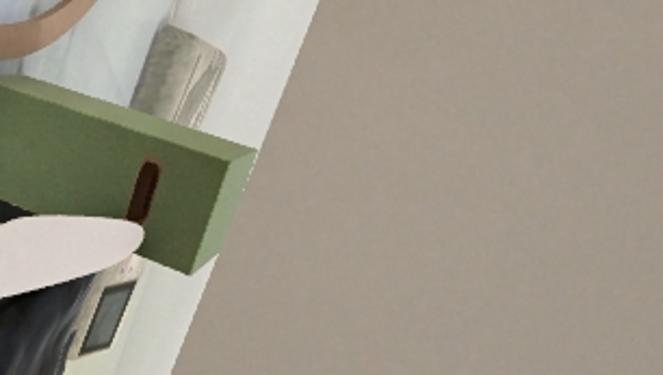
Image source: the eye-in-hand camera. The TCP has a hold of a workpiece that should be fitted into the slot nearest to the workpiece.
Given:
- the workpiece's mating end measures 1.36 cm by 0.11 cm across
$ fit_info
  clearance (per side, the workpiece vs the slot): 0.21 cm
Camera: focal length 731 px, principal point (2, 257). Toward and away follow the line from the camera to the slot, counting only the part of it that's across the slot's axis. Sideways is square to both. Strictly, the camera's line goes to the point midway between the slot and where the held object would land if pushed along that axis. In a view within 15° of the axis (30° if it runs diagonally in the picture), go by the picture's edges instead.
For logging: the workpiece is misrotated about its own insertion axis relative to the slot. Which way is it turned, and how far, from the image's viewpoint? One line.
clockwise 13 degrees
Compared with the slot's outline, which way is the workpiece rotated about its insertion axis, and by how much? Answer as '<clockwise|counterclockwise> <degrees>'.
clockwise 13
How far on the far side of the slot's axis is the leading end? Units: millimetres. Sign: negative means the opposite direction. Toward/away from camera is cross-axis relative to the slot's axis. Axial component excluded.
6
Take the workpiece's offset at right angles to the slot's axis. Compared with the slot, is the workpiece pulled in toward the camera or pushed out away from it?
Pushed out
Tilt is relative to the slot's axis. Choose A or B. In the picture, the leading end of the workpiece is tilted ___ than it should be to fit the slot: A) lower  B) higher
A
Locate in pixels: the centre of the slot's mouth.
(142, 195)
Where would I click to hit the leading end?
(138, 242)
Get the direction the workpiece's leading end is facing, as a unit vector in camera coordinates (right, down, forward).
[0.55, -0.07, 0.83]
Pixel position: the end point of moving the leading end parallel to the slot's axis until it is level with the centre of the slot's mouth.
(142, 240)
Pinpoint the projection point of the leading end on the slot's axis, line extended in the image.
(138, 197)
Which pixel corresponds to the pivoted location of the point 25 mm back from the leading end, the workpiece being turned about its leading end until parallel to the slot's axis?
(101, 264)
